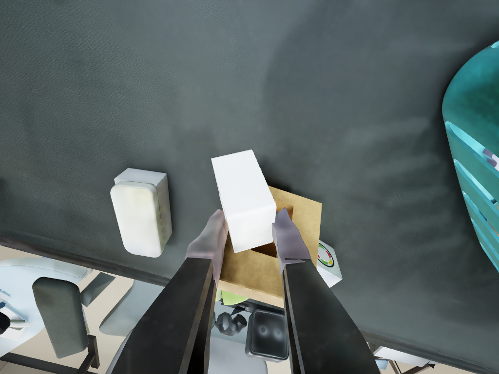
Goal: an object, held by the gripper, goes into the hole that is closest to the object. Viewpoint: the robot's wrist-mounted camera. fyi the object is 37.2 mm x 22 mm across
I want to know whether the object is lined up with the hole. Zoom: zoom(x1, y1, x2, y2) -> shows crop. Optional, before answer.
zoom(100, 130, 320, 350)
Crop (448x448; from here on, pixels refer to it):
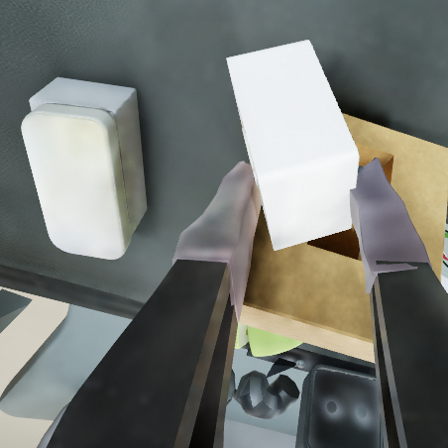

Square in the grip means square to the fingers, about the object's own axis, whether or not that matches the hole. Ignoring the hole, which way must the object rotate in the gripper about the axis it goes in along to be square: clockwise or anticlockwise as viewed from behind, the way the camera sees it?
clockwise

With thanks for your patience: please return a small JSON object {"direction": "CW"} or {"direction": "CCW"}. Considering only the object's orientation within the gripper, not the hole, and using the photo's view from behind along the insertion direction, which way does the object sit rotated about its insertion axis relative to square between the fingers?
{"direction": "CCW"}

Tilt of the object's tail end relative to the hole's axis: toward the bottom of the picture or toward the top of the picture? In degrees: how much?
9.0° up

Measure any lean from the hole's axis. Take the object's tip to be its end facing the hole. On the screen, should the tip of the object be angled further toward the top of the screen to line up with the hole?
Yes

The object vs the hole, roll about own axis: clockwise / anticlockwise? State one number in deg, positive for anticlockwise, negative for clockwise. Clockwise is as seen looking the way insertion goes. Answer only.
29.3

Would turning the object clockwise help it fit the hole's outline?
Yes.

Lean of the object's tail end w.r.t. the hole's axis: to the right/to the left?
left

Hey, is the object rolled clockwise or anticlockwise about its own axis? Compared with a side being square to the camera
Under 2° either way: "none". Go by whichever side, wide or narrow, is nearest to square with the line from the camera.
anticlockwise

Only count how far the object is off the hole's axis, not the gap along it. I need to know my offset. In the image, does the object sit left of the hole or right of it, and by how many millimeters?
Left of it, 21 mm

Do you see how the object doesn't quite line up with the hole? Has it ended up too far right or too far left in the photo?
It's ended up too far left.

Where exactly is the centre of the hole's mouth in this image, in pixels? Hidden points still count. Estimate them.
[353, 196]

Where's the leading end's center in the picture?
[294, 183]

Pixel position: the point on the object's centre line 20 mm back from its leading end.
[290, 143]

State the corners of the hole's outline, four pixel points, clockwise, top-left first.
[332, 134], [395, 155], [378, 266], [305, 243]

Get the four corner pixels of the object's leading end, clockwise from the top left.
[245, 141], [311, 125], [351, 230], [274, 252]

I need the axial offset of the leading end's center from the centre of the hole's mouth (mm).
10

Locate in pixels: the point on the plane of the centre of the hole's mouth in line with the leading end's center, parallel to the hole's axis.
[288, 193]

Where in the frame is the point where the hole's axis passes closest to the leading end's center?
[363, 186]

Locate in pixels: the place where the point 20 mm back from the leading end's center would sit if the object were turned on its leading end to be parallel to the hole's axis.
[310, 155]

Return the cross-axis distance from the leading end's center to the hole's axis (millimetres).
21
